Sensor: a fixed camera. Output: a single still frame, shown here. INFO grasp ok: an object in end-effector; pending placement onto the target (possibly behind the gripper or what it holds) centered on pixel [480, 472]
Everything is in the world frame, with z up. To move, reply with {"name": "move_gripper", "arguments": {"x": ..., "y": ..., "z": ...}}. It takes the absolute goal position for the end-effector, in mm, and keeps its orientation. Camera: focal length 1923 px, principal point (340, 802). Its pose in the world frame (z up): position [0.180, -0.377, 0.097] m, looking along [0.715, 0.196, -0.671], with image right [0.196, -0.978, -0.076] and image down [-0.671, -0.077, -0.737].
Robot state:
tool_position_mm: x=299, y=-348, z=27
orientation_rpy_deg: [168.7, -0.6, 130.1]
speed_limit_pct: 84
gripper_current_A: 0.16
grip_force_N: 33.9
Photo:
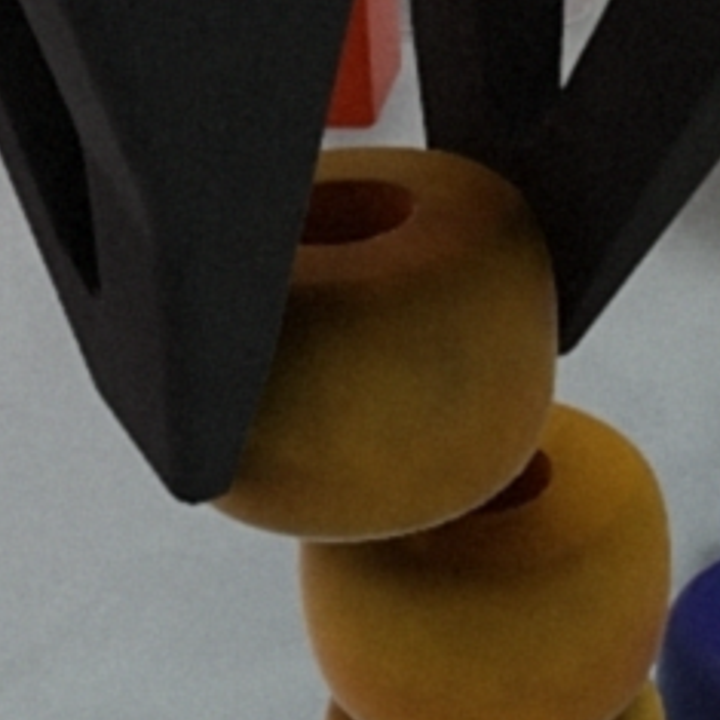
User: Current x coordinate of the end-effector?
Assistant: 299 mm
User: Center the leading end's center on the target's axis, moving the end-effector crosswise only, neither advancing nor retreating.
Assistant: {"name": "move_gripper", "arguments": {"x": 303, "y": -356, "z": 27}}
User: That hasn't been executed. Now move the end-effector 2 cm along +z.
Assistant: {"name": "move_gripper", "arguments": {"x": 299, "y": -348, "z": 47}}
